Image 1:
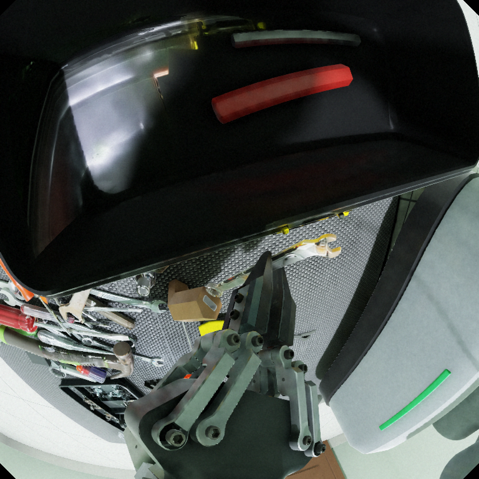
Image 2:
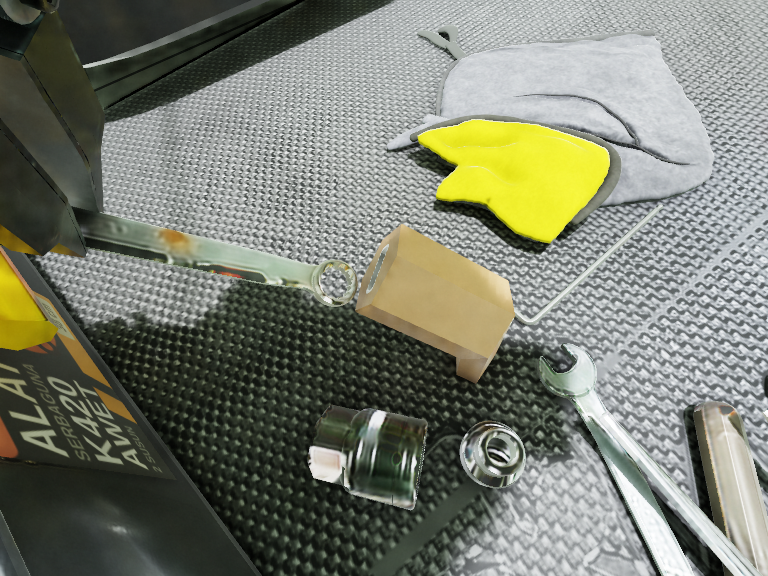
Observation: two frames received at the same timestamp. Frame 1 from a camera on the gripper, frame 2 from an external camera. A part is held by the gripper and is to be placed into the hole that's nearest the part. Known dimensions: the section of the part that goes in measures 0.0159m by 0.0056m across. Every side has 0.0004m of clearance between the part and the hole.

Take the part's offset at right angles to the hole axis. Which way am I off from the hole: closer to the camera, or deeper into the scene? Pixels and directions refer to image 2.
Deeper into the scene.
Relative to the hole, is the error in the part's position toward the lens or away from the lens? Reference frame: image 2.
Away from the lens
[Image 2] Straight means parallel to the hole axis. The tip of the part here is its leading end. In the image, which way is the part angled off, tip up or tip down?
Tip up
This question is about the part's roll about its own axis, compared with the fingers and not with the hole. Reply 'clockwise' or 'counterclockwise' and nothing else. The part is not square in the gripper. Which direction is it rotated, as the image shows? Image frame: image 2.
clockwise
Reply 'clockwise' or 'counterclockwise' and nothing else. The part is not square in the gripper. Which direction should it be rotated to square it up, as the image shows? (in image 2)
counterclockwise
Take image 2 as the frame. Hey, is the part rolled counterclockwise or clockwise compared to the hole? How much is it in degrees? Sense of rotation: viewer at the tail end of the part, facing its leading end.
counterclockwise, 1°
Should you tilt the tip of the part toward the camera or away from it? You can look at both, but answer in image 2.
toward
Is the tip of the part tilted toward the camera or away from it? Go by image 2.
away
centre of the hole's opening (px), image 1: (210, 303)
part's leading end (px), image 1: (210, 291)
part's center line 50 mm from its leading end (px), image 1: (244, 278)
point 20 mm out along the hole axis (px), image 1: (226, 300)
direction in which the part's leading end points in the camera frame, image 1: [-0.61, 0.38, 0.70]
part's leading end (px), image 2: (355, 288)
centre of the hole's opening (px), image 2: (377, 268)
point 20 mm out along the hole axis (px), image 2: (323, 242)
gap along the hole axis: 0.28 cm
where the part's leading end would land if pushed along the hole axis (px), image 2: (363, 291)
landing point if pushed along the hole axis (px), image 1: (207, 292)
